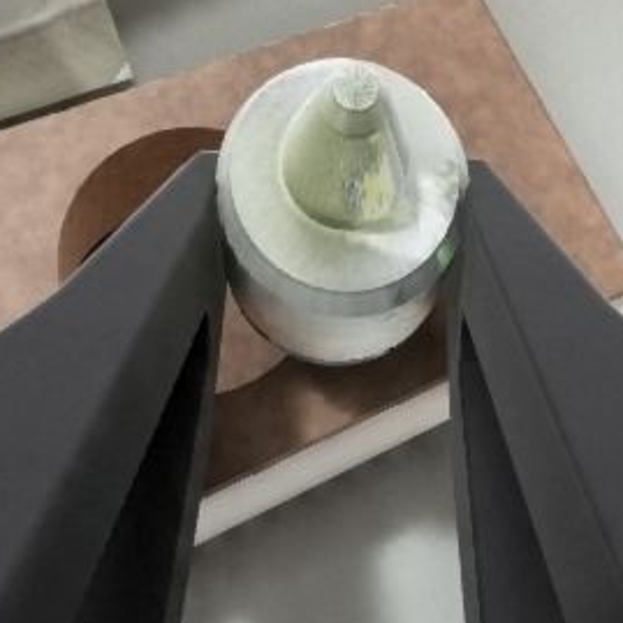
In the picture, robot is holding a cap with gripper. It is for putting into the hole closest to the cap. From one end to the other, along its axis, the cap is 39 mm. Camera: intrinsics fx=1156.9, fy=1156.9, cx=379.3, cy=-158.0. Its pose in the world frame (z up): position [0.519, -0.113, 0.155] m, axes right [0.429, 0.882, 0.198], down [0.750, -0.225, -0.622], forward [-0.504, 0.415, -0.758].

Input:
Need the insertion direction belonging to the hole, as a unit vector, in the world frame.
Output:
[0.00, 0.00, -1.00]
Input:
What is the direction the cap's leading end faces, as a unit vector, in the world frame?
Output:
[0.02, 0.15, -0.99]
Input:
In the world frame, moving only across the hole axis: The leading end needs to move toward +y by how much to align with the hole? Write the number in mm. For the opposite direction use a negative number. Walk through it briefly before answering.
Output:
Move to the right ≈ -13.4 mm, along [0.66, 0.75, 0.00]
Move away from the viewer ≈ -2.5 mm, along [-0.75, 0.66, 0.00]
y: -13.4 × 0.75 + -2.5 × 0.66 = -11.7 mm
So: -11.7
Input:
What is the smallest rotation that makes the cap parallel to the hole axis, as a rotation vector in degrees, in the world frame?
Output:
[-9, 1, 0]
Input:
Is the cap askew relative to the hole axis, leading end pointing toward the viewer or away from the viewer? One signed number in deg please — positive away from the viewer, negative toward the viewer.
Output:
5
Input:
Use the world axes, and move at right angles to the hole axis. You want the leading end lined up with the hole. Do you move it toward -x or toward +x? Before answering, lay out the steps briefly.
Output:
Move to the right ≈ -13.4 mm, along [0.66, 0.75, 0.00]
Move away from the viewer ≈ -2.5 mm, along [-0.75, 0.66, 0.00]
x: -13.4 × 0.66 + -2.5 × -0.75 = -7.0 mm
So: -x
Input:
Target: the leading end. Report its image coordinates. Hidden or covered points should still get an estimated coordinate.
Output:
(333, 246)
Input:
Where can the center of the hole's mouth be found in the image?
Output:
(193, 252)
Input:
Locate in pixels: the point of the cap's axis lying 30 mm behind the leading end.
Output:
(342, 129)
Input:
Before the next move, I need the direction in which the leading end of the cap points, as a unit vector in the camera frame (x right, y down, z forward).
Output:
[-0.06, 0.59, 0.80]
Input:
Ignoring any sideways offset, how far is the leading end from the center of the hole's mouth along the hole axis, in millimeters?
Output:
7.3 mm
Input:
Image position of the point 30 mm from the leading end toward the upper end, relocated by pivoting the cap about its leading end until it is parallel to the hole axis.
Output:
(395, 115)
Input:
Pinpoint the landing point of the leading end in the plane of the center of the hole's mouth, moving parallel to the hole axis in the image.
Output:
(321, 271)
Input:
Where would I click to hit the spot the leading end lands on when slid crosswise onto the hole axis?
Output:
(199, 226)
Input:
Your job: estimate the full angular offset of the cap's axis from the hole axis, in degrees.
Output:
9°
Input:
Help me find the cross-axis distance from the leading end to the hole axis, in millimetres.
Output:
13.6 mm
